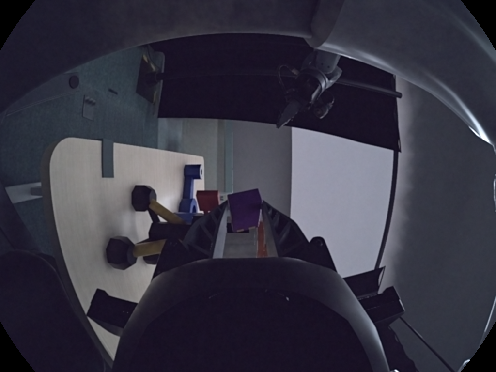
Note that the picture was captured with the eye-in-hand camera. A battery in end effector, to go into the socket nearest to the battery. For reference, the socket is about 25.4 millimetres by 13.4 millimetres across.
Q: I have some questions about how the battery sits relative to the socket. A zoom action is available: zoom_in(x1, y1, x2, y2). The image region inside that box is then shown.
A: zoom_in(200, 160, 310, 270)
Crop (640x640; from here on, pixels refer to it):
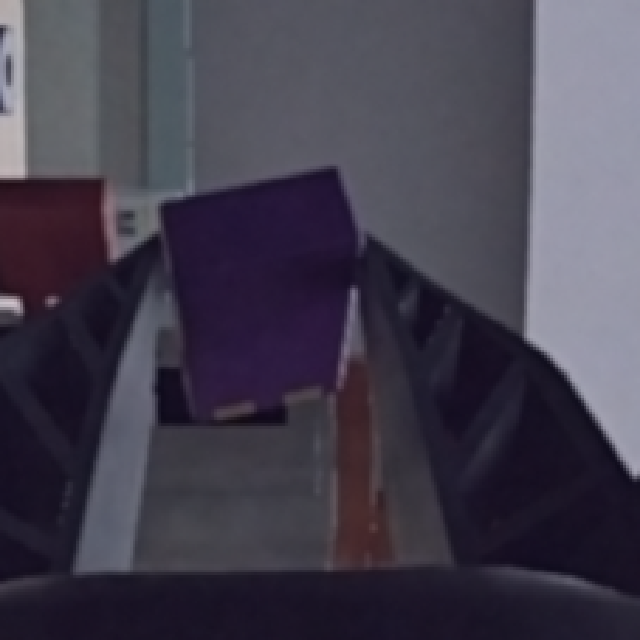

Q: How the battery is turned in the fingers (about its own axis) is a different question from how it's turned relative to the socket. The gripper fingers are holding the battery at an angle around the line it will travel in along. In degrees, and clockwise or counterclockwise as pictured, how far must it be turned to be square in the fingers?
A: 14 degrees, clockwise

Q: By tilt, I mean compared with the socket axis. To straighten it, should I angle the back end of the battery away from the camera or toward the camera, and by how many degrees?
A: Away from the camera, 12 degrees

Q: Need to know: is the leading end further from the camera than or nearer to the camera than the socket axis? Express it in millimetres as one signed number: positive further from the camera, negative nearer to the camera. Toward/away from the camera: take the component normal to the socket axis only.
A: -12

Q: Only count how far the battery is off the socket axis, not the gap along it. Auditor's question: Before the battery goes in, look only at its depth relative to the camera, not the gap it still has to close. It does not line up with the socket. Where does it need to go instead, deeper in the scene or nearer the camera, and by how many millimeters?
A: Deeper in the scene, 12 mm

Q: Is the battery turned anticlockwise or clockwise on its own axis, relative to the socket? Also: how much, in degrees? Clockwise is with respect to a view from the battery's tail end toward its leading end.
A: 13 degrees anticlockwise

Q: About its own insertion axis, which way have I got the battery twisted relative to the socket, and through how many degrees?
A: Counterclockwise, through 13 degrees.
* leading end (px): (259, 377)
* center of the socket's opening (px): (216, 395)
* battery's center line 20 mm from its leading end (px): (259, 322)
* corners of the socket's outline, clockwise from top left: (149, 365), (286, 365), (287, 426), (145, 426)
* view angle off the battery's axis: 23 degrees
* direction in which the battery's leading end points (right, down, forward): [-0.01, 0.57, 0.82]
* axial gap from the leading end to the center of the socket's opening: 22 mm
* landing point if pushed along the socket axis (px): (259, 449)
